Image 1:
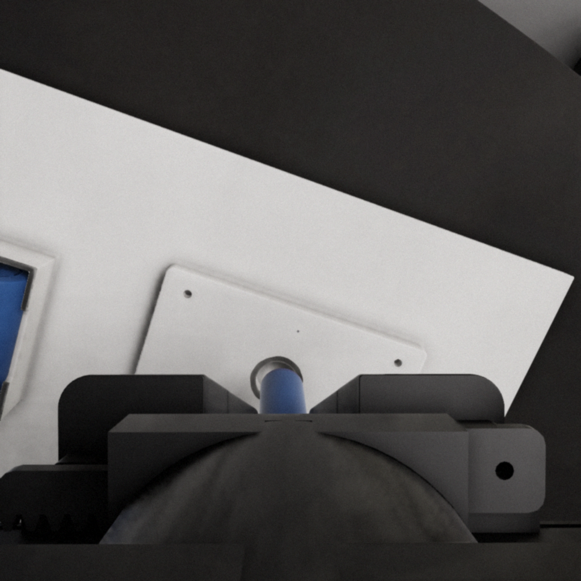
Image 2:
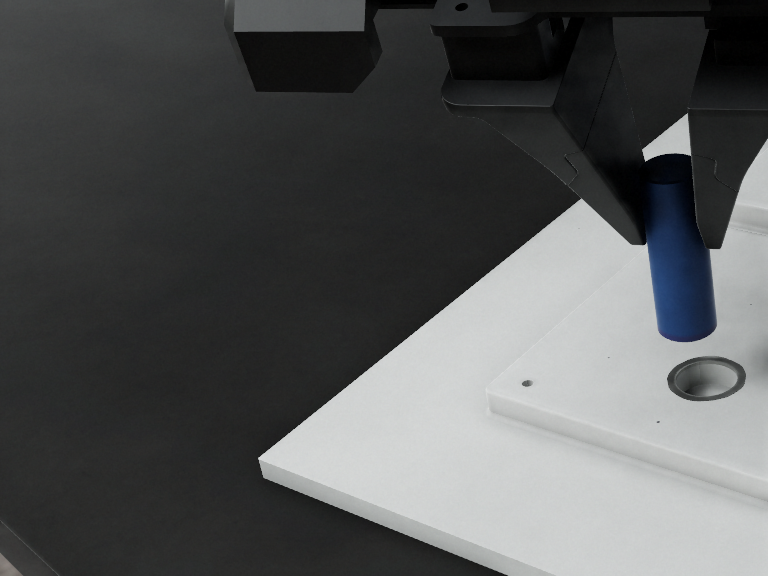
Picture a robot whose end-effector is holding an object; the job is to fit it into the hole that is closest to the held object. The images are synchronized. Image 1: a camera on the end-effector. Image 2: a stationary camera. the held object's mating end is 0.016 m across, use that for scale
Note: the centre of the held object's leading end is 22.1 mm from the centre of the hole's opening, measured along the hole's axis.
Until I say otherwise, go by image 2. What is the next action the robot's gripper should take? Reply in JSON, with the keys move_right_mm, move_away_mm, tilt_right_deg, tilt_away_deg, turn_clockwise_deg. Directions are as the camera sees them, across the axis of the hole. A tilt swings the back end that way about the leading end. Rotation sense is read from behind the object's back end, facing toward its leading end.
{"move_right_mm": 3.8, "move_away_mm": 6.7, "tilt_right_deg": 0, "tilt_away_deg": 1, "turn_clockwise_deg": 0}
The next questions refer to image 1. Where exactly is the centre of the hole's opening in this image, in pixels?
(276, 381)
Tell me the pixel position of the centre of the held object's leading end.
(281, 387)
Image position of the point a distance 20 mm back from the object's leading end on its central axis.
(282, 412)
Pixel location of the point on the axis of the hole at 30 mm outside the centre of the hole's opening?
(276, 416)
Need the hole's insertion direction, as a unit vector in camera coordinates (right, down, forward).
[-0.03, -0.26, 0.96]
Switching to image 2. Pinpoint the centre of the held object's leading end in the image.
(687, 326)
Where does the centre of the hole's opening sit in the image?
(706, 378)
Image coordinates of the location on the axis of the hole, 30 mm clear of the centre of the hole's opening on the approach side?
(697, 287)
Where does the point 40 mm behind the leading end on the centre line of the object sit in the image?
(674, 198)
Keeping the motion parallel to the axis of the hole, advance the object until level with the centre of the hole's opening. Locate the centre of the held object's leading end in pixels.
(694, 393)
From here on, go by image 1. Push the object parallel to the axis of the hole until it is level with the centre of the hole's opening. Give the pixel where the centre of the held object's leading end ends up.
(281, 364)
